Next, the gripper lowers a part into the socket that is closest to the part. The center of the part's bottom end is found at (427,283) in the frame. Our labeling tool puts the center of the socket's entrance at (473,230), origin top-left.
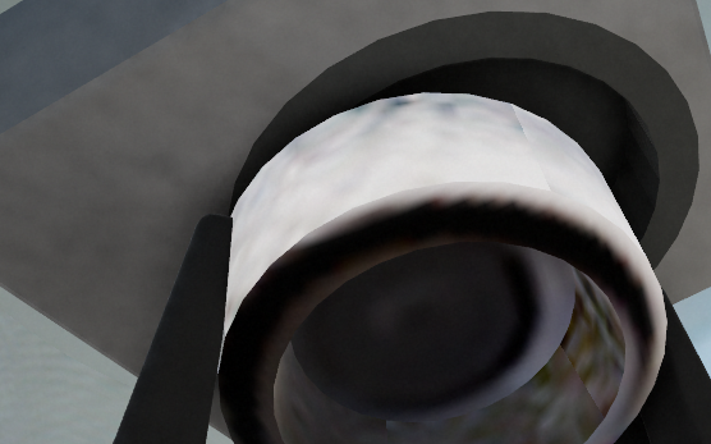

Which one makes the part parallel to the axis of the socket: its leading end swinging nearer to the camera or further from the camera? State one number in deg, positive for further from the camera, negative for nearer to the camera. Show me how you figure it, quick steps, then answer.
Leading end at (427,283)
20 mm back along its center line: (452,380)
If it were straight, that would be at (459,400)
The difference has a component of 18.2 px nearer to the camera
At about 4.77 px/mm, that's 18.2 / 4.77 = 3.8 mm
Its tail end leans asin(3.8 / 20) = 11° that way, so its leading end points further from the camera
Answer: -11
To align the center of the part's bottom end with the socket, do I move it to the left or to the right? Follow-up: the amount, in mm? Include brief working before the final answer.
Leading end at (427,283), socket at (473,230)
Gap along the axis ≈ 8.0 mm
Pushed straight in, it lands at (416,243)
Its miss has a component of 58.9 px to the left
Scale that way ≈ 6.93 px/mm
Offset = 58.9 / 6.93 = 8.5 mm
Answer: 8.5 mm right
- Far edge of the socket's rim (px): (504,344)
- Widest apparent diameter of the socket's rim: 395 px
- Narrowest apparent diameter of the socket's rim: 282 px
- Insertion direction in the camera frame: [-0.24, -0.72, 0.65]
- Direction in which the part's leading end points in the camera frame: [-0.20, -0.59, 0.79]
